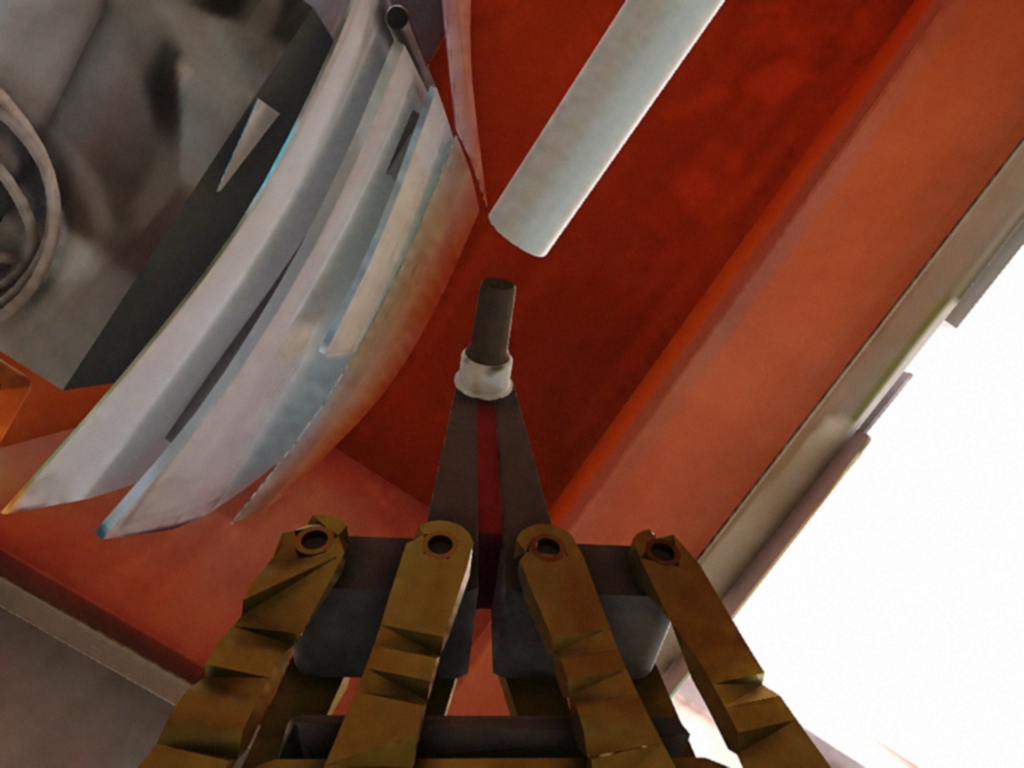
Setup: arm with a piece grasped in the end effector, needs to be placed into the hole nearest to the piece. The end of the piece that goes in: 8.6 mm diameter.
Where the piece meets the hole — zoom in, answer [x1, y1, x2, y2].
[340, 190, 580, 430]
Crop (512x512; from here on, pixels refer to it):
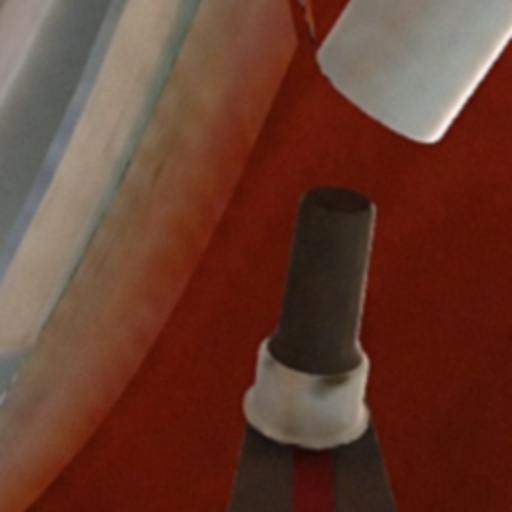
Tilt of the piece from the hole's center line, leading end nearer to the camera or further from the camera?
Nearer
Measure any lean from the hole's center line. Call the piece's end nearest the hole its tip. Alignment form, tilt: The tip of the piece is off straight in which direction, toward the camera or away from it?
The tip is off straight by 5° toward the camera.
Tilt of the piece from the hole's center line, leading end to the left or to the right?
Left
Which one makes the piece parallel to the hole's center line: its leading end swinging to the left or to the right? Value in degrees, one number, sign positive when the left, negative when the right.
-23
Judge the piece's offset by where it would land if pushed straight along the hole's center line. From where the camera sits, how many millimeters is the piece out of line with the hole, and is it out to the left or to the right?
2.4 mm, to the right
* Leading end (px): (338,199)
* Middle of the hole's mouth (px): (378,96)
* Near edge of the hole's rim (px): (368,110)
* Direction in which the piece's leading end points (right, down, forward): [0.15, -0.84, -0.53]
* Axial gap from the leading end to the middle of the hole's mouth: 11.7 mm
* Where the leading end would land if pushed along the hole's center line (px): (398,109)
